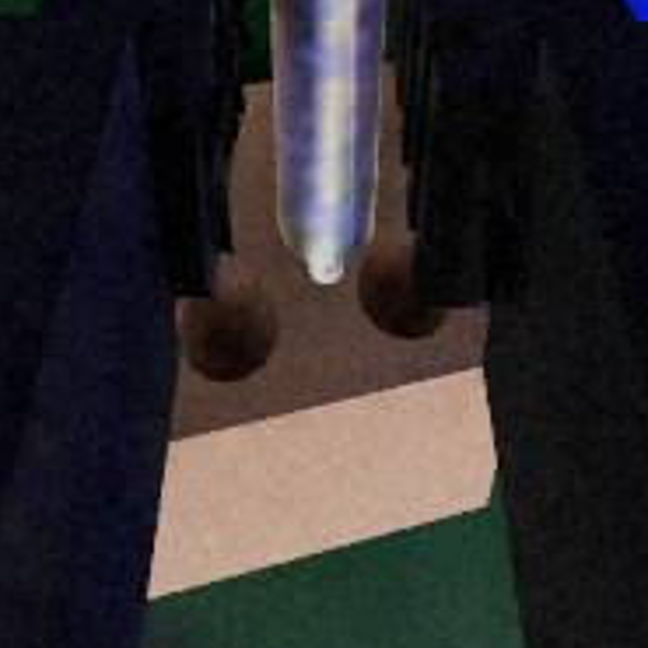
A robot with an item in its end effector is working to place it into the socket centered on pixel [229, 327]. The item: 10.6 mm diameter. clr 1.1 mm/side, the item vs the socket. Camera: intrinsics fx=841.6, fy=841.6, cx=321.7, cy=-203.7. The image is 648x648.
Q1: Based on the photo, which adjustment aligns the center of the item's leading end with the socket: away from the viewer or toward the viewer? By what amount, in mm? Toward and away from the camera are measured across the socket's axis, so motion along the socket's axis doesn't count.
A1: away, 2 mm
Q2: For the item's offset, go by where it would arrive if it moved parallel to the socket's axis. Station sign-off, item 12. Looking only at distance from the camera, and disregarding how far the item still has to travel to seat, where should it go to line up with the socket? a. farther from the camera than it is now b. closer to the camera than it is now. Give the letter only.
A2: a
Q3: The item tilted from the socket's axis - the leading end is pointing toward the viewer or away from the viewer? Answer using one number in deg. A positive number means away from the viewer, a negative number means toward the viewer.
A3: 0.7
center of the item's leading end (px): (326, 273)
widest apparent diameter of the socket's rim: 108 px
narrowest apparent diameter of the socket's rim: 97 px
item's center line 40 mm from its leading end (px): (327, 24)
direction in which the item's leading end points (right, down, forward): [0.00, 0.87, 0.49]
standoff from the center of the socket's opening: 14 mm
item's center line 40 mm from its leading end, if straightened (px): (334, 20)
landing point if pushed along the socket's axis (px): (324, 341)
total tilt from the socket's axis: 1.2 degrees
